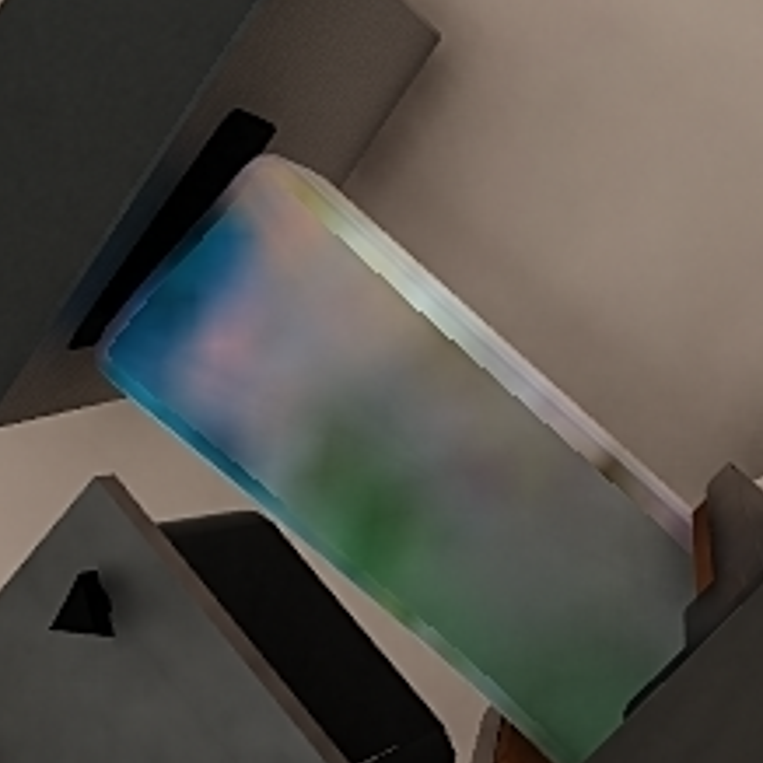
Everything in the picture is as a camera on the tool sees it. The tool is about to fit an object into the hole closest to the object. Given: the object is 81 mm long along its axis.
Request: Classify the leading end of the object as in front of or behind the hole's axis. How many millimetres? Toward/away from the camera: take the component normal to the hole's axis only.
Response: behind, 1.9 mm
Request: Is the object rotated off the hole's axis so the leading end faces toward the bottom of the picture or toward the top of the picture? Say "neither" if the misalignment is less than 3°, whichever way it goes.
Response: up
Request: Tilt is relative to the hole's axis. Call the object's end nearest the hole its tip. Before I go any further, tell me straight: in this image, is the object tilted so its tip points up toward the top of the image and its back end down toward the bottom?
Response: Yes
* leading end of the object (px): [195, 248]
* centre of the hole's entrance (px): [177, 231]
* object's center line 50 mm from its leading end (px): [530, 540]
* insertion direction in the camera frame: [-0.82, -0.57, 0.08]
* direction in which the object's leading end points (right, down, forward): [-0.76, -0.65, 0.08]
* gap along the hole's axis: 2.3 mm
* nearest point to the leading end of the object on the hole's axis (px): [194, 242]
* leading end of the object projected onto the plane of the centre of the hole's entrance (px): [178, 237]
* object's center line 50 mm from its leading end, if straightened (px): [558, 504]
